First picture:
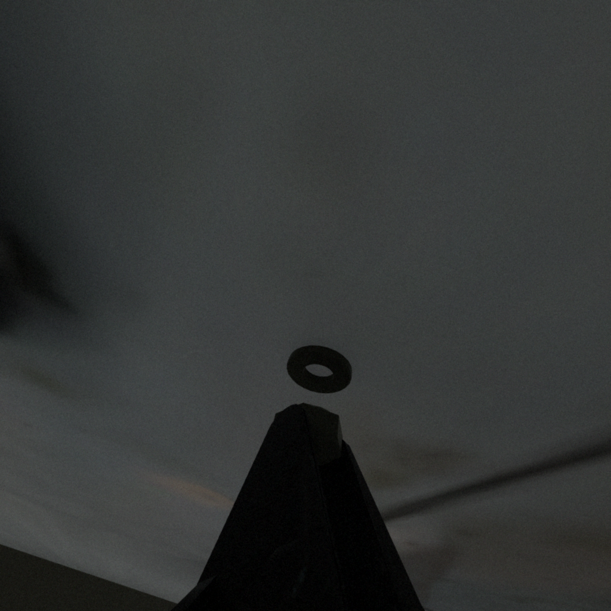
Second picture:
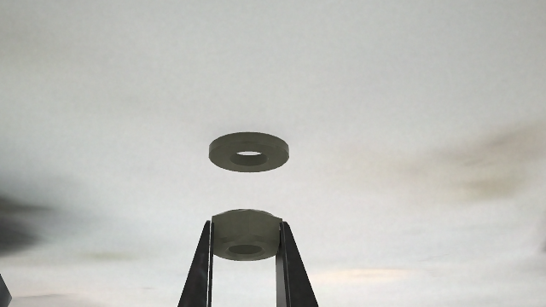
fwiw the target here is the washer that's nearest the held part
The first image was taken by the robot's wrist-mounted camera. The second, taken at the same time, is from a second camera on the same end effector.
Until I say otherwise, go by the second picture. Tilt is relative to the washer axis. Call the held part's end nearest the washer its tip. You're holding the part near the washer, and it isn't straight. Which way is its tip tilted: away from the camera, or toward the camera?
away
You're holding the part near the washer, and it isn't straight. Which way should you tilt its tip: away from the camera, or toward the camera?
toward
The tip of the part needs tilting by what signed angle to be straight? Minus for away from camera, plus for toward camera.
+5°
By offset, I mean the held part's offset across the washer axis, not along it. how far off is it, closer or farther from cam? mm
closer, 1.6 mm
